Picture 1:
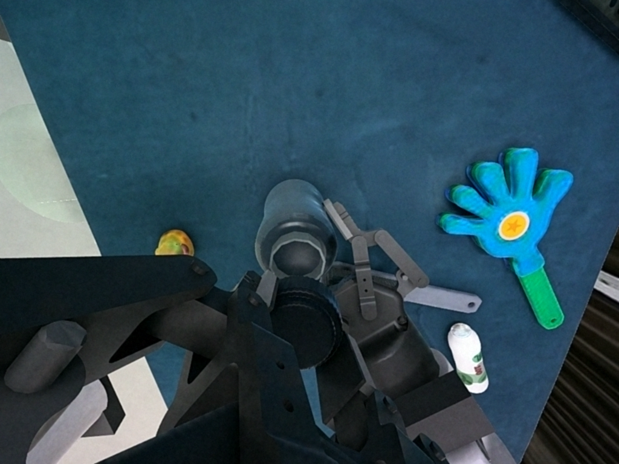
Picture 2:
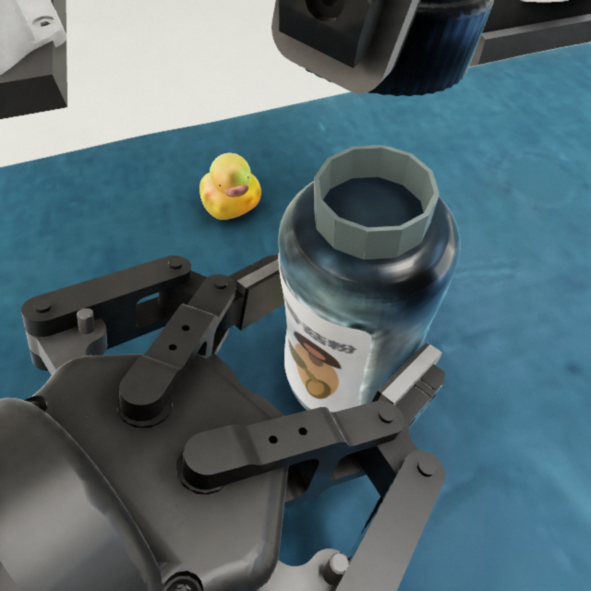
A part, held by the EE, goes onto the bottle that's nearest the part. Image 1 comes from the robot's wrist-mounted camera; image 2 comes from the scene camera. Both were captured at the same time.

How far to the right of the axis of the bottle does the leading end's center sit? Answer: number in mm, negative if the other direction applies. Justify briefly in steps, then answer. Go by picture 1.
Leading end at (298, 313), bottle at (297, 264)
Gap along the axis ≈ 40.9 mm
Pushed straight on, it lands at (297, 271)
Its miss has a component of 0.3 px to the left
Scale that way ≈ 1.57 px/mm
Offset = 0.3 / 1.57 = 0.2 mm
=> -0.2
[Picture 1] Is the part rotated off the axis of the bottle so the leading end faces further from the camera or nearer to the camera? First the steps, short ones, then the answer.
If it were straight, the part would be seen about 39° from end-on
It's seen about 30° from end-on
Its rear end leans 39 - 30 = 9° nearer to the camera, so its leading end points further from the camera
=> further
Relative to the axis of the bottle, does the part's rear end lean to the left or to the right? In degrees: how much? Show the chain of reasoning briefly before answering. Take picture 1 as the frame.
Leading end at (298, 313)
20 mm back along its center line: (295, 337)
If it were straight, that would be at (299, 344)
The difference has a component of 3.8 px to the left
At about 2.33 px/mm, that's 3.8 / 2.33 = 1.6 mm
Its rear end leans asin(1.6 / 20) = 5° that way, so its leading end points to the right
=> 5 degrees left
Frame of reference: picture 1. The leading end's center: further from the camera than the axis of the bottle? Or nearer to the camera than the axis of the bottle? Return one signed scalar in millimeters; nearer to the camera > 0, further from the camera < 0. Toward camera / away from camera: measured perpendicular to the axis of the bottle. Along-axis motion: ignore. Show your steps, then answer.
Picture 1: leading end at (298, 313), bottle at (297, 264)
Picture 2: leading end at (372, 49), bottle at (375, 184)
Let g be the gap along the axis, d the offset away from picture 1's camera, and s the offset to the right in picture 1
s ≈ -0.2 mm
In picture 1 it looks 24.6 mm out along the axis: 0.49 g + 0.87 d = 24.6
In picture 2 it looks 28.5 mm out along the axis: 0.73 g - 0.28 d - 0.62 s = 28.5
Solving: g = 40.9 mm, d = 5.2 mm
=> -5.2
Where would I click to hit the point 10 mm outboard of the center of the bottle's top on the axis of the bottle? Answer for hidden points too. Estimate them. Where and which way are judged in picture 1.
(297, 272)
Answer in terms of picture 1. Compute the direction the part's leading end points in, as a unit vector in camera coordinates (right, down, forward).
[0.03, -0.22, 0.98]
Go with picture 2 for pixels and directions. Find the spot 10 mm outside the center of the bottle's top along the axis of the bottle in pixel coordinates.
(379, 157)
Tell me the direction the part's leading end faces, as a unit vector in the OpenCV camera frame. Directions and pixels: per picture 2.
[-0.12, 0.65, 0.75]
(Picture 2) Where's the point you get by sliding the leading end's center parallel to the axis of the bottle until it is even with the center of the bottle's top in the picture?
(357, 187)
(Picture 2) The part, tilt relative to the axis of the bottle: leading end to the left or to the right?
left
